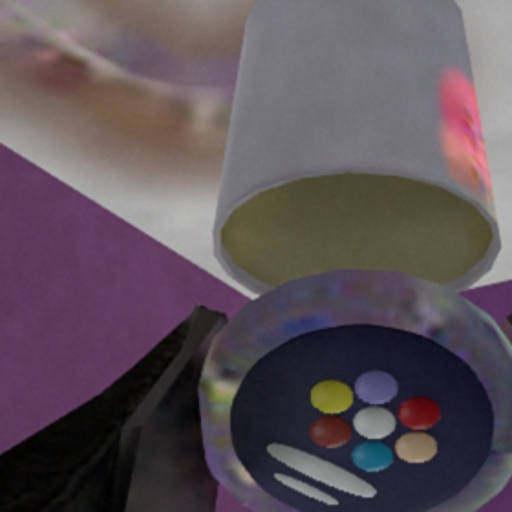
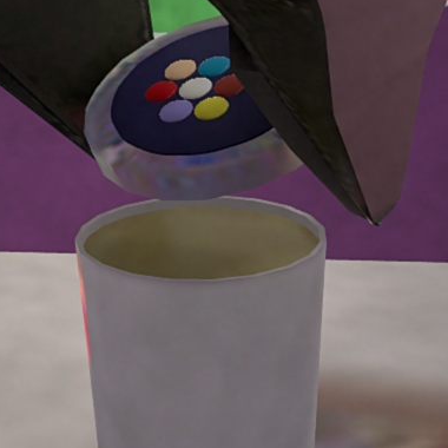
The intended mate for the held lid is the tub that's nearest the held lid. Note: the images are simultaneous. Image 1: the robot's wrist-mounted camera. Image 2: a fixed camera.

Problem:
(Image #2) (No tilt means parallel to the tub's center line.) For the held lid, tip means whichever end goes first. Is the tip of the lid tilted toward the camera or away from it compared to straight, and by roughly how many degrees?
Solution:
Away from the camera, 23°

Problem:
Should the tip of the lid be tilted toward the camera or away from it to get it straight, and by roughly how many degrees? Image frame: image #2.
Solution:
Toward the camera, 23°

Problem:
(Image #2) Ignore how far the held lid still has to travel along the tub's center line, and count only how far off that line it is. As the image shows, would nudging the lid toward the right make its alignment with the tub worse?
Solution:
Yes

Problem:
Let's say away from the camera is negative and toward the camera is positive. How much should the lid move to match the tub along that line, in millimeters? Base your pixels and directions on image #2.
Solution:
+7 mm

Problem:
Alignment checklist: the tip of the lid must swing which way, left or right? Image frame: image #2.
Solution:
left

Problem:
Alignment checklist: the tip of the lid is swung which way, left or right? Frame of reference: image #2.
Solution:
right
